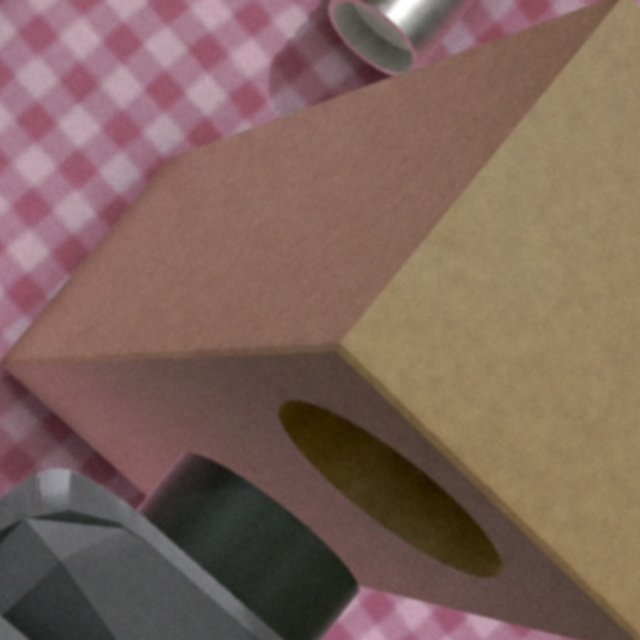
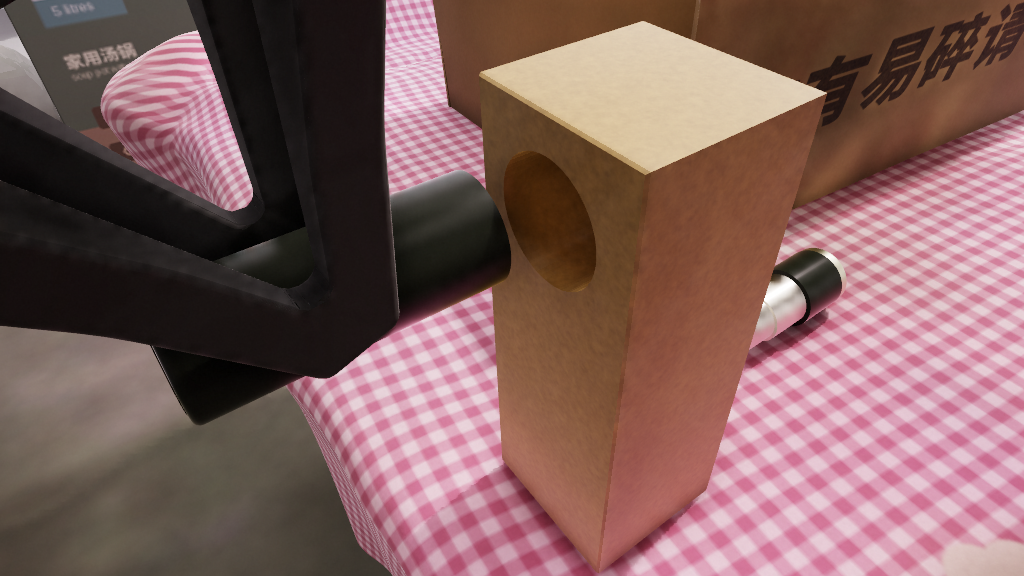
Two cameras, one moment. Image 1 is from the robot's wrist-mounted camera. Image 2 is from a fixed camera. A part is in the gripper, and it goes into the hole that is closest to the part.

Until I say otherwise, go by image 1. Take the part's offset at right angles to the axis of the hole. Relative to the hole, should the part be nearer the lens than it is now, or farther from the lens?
Farther

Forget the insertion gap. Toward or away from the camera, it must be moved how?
Away from the camera

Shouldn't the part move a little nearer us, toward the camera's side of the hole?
No

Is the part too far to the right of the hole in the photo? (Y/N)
N

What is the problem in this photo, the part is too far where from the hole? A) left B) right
A
